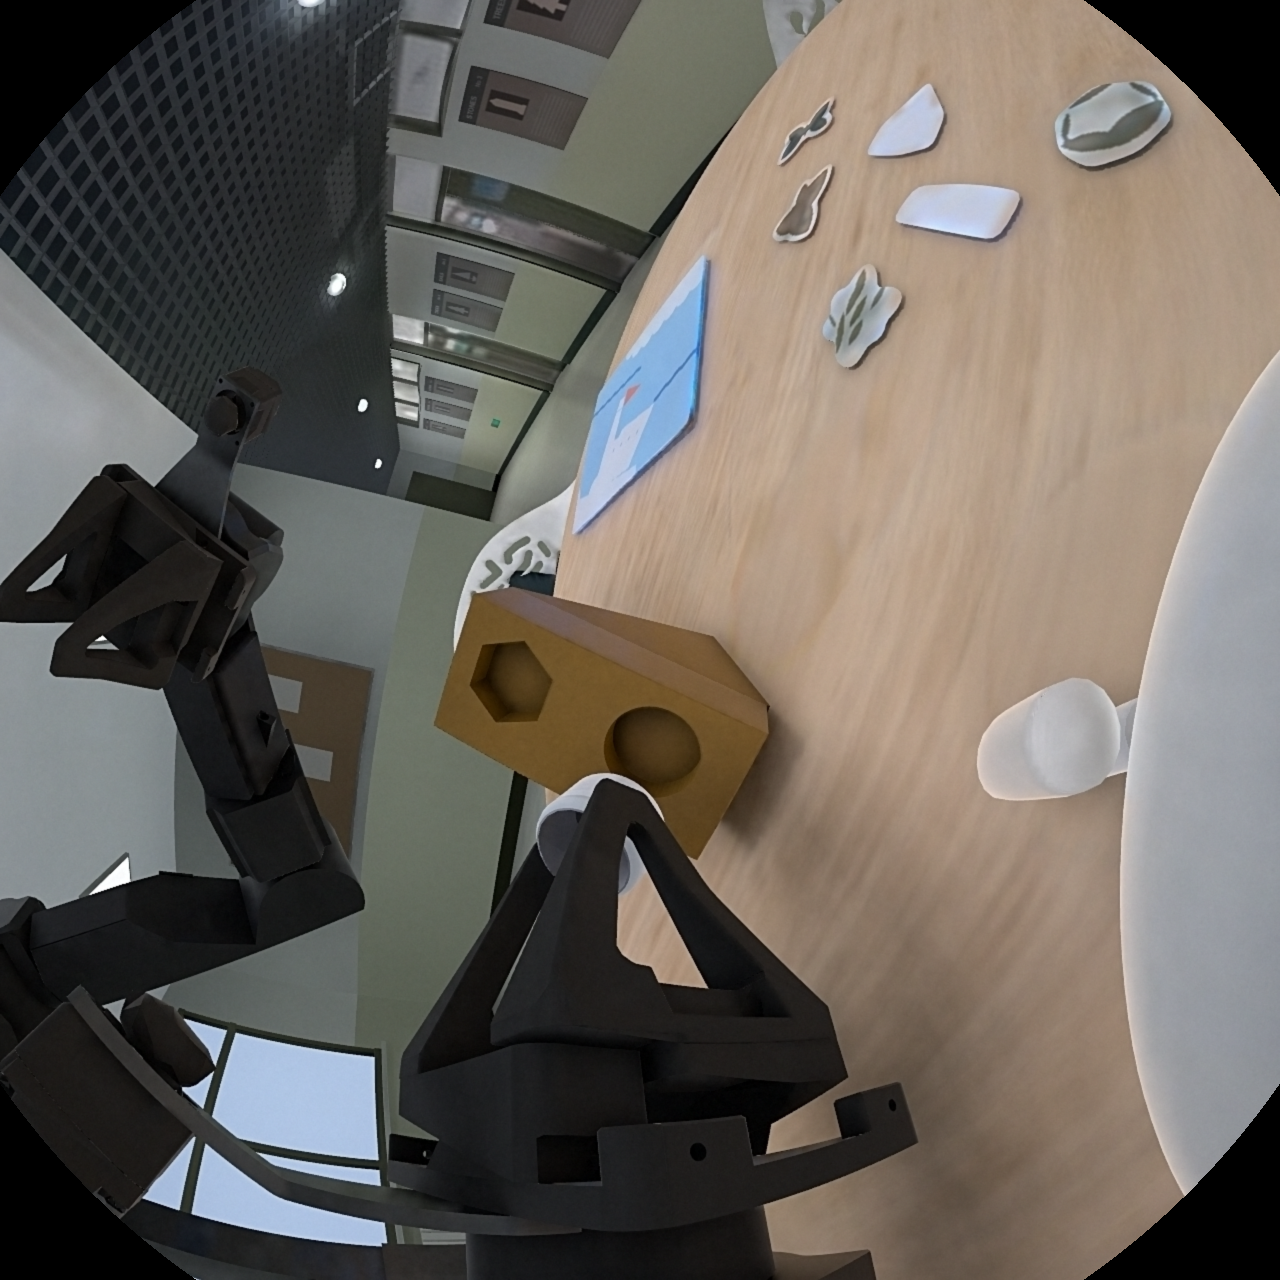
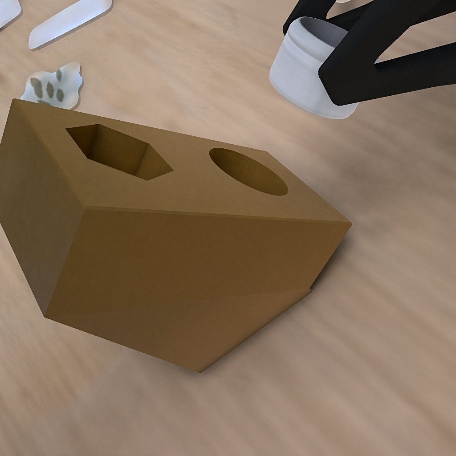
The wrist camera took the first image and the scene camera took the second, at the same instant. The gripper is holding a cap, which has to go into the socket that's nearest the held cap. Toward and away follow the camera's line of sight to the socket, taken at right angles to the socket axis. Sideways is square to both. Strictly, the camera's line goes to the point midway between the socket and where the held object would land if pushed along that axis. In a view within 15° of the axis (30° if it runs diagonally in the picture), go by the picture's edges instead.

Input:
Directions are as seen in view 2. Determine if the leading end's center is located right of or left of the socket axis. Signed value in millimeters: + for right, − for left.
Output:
6.4
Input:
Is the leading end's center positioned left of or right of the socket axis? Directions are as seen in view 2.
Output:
right
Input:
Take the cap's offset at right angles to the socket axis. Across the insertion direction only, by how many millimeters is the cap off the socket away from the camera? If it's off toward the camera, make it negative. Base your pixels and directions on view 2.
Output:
-5.3 mm
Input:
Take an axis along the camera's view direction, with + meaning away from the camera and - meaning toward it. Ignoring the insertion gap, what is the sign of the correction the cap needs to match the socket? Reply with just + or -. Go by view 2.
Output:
+
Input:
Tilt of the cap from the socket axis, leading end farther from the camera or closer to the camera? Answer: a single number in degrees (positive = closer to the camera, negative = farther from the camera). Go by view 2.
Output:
-13
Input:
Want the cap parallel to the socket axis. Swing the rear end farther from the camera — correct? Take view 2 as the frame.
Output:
yes
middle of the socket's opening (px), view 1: (651, 753)
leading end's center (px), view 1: (618, 819)
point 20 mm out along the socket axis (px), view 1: (639, 776)
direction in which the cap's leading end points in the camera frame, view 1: [0.42, -0.18, 0.89]
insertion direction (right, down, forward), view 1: [0.20, -0.17, 0.96]
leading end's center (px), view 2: (308, 96)
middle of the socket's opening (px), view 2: (249, 170)
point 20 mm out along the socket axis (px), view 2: (273, 125)
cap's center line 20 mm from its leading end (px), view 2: (336, 42)
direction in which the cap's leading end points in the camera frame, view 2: [-0.35, 0.72, 0.61]
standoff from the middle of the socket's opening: 36.0 mm
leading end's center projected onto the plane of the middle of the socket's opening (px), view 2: (261, 182)
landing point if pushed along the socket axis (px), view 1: (642, 772)
